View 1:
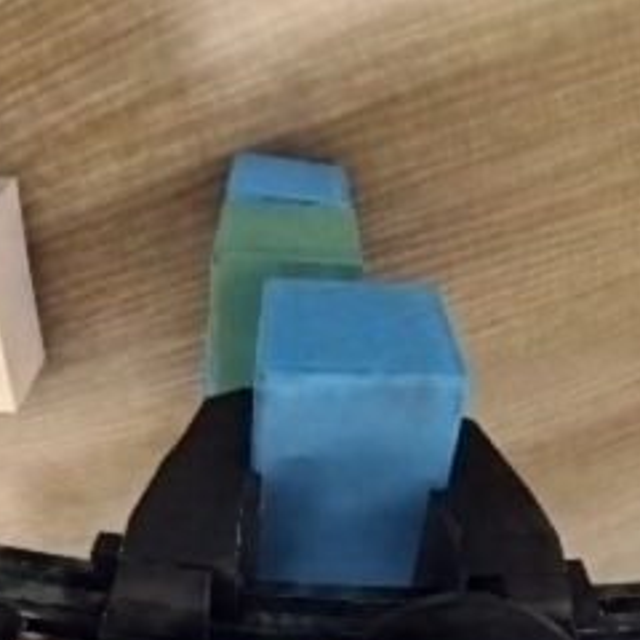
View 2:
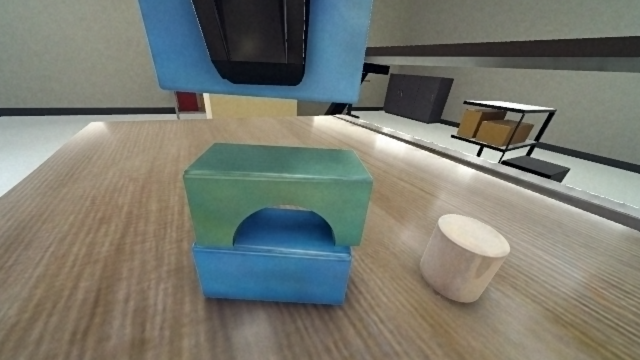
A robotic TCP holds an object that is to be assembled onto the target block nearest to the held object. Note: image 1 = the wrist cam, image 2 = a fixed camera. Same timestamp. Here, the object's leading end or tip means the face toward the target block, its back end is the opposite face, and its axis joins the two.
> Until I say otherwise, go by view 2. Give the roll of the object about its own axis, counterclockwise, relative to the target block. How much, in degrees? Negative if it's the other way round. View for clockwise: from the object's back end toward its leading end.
0

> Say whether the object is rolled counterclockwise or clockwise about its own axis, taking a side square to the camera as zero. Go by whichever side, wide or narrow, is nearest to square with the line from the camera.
Clockwise

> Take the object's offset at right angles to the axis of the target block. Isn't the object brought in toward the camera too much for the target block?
No

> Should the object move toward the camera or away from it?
toward

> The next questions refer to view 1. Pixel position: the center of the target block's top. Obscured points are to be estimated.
[278, 389]

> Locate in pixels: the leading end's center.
[336, 428]

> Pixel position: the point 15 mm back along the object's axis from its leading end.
[337, 480]

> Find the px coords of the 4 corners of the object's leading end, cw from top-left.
[265, 272], [439, 284], [392, 547], [251, 539]

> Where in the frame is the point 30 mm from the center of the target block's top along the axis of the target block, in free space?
[271, 482]

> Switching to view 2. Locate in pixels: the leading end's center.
[268, 93]

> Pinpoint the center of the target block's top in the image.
[284, 158]

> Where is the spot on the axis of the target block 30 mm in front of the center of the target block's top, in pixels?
[285, 69]

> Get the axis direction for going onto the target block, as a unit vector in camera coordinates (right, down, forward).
[-0.08, 0.88, 0.46]

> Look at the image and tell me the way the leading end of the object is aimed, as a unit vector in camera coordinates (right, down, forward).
[-0.08, 0.88, 0.46]

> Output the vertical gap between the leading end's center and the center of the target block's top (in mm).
21.5

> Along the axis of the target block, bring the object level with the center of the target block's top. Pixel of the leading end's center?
[270, 147]

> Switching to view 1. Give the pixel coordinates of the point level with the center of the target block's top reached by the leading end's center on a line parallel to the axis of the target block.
[334, 365]

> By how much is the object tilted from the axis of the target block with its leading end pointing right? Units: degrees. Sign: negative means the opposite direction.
0
